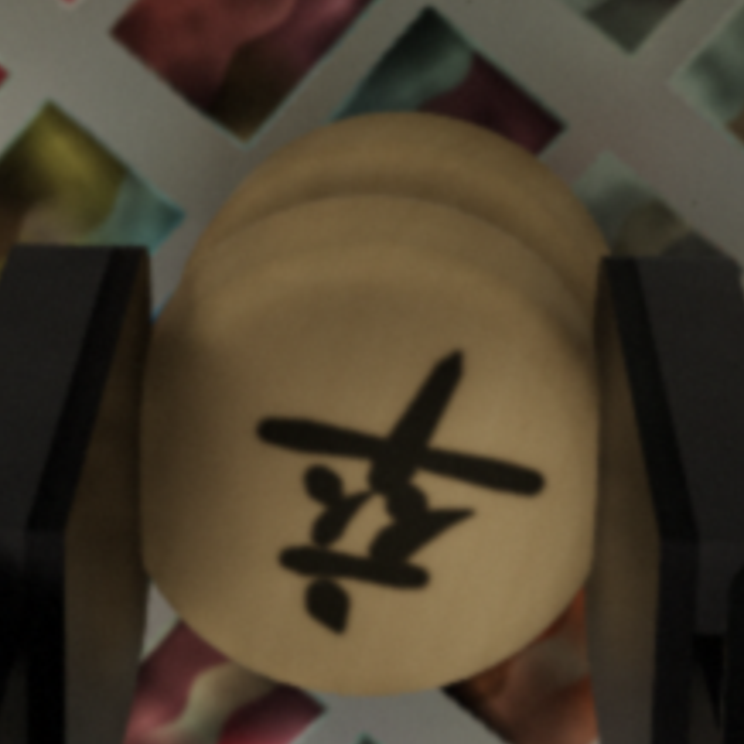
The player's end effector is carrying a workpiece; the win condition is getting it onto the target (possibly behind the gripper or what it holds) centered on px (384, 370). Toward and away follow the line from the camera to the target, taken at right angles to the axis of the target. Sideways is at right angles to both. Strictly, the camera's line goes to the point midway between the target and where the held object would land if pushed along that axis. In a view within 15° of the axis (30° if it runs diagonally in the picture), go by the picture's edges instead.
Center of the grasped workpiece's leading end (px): (371, 404)
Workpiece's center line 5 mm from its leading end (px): (370, 446)
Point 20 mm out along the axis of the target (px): (311, 510)
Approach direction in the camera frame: [0.14, -0.22, 0.97]
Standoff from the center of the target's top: 5.9 mm
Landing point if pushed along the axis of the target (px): (391, 366)
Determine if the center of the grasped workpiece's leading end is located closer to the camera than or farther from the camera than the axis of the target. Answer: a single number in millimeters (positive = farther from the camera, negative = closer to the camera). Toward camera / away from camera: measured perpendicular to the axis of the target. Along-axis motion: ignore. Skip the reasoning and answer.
-0.4
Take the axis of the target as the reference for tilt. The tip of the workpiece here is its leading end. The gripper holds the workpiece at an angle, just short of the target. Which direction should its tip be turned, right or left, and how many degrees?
Right, 11 degrees
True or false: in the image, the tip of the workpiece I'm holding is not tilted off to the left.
False
